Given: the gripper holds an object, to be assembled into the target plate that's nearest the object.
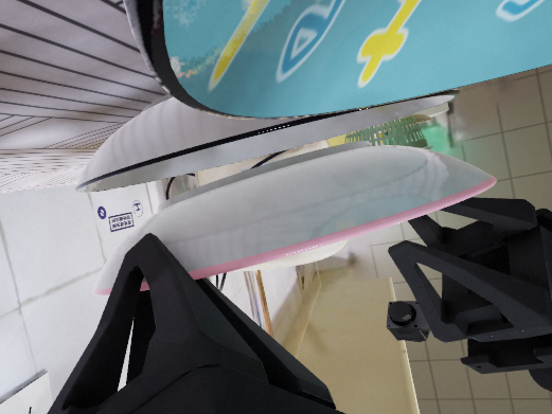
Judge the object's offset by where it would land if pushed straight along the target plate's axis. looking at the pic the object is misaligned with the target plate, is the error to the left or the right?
to the left
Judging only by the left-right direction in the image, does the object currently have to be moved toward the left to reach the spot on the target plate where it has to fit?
No
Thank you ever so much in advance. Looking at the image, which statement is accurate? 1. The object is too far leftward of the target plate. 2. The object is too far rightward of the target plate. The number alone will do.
1
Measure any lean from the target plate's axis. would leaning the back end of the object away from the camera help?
yes
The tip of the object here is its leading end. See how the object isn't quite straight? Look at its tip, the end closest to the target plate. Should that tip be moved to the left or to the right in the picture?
Right
